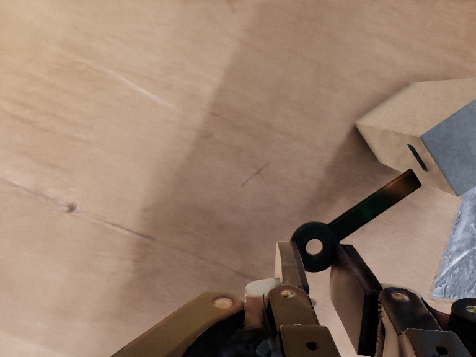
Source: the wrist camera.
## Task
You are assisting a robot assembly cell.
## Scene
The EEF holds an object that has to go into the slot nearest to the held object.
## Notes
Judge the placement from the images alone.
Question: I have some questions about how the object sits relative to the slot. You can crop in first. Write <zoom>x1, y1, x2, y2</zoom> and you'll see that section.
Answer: <zoom>320, 120, 450, 250</zoom>
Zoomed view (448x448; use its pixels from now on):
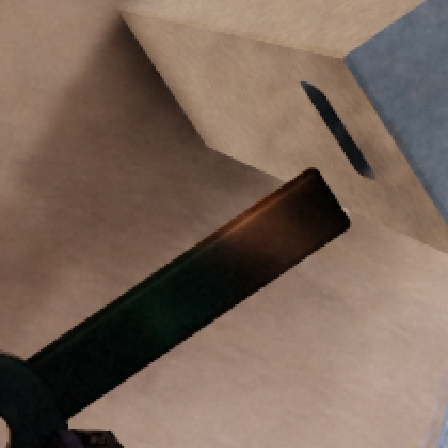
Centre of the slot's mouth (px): (338, 130)
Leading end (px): (335, 195)
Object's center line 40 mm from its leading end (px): (22, 412)
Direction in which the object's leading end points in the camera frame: [0.80, -0.58, -0.11]
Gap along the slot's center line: 3.6 mm
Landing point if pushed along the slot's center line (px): (364, 175)
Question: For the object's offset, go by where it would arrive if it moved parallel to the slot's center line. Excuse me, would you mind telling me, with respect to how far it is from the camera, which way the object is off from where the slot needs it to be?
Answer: Too far from the camera
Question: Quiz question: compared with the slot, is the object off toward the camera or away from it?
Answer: Away from it
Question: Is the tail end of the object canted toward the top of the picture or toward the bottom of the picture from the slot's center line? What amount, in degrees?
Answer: Down, 1 deg
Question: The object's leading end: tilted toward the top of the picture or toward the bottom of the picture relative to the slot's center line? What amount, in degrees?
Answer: Up, 1 deg
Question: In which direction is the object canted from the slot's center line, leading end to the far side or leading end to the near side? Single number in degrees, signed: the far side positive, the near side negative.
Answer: -1
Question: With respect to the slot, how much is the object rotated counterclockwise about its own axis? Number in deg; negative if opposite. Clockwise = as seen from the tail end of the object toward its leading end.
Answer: -1
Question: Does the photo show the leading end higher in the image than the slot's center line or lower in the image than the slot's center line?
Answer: Lower
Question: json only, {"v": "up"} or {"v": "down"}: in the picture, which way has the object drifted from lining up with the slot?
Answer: {"v": "down"}
